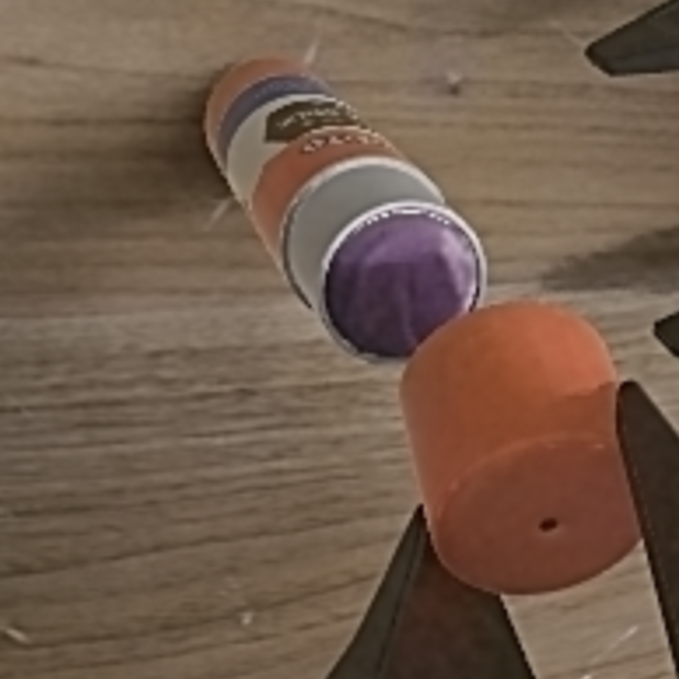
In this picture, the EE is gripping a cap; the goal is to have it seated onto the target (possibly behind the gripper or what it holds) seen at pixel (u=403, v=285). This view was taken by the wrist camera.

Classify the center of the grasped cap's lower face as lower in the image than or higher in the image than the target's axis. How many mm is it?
6 mm lower

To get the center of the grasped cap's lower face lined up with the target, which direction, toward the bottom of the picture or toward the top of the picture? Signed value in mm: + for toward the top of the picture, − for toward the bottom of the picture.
6

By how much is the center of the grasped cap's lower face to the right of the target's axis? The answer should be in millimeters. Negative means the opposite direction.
6

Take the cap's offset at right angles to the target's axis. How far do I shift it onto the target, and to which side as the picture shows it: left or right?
6 mm to the left

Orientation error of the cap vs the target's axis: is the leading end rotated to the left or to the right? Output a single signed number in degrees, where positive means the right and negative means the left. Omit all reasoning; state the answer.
8

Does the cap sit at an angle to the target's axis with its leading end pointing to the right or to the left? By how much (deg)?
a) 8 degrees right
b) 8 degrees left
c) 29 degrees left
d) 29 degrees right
a

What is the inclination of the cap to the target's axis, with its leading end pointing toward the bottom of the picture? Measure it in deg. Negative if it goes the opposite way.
-16

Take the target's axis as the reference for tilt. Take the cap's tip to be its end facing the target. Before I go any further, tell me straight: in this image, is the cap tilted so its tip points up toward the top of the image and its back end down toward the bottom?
Yes

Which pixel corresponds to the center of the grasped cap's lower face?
(505, 385)

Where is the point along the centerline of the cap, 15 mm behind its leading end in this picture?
(530, 467)

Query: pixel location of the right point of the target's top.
(487, 275)

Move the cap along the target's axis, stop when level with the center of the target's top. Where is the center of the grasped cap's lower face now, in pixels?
(447, 319)

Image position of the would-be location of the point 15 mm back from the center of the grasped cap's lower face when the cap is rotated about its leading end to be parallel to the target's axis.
(550, 436)
